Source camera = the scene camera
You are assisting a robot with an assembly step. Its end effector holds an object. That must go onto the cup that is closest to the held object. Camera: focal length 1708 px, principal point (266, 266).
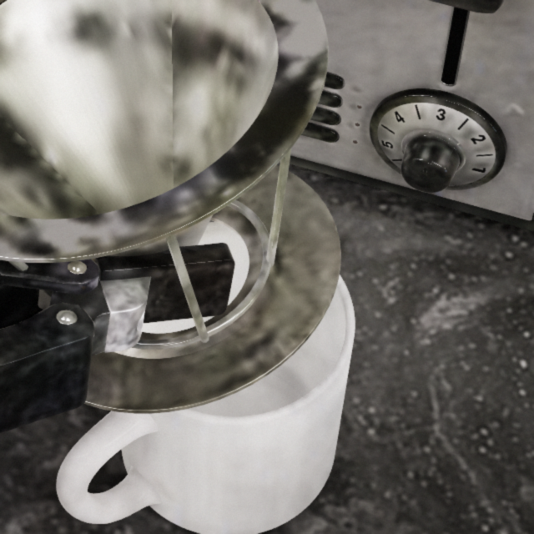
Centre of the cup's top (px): (232, 316)
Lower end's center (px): (174, 276)
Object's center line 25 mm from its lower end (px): (154, 220)
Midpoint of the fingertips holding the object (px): (208, 212)
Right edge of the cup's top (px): (355, 317)
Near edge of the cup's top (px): (232, 423)
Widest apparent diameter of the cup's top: 245 px
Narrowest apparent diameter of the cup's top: 203 px
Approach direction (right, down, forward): [-0.04, 0.58, 0.81]
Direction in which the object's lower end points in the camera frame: [0.20, 0.64, 0.74]
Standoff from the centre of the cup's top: 37 mm
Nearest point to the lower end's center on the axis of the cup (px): (235, 248)
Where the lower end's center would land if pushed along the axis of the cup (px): (175, 343)

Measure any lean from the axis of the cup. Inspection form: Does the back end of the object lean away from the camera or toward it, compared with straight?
The back end leans 5.9° away from the camera.

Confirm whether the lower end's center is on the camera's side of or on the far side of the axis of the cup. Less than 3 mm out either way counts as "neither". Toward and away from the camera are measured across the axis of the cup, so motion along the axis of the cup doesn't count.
Camera's side

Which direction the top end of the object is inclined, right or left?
It is inclined to the left.
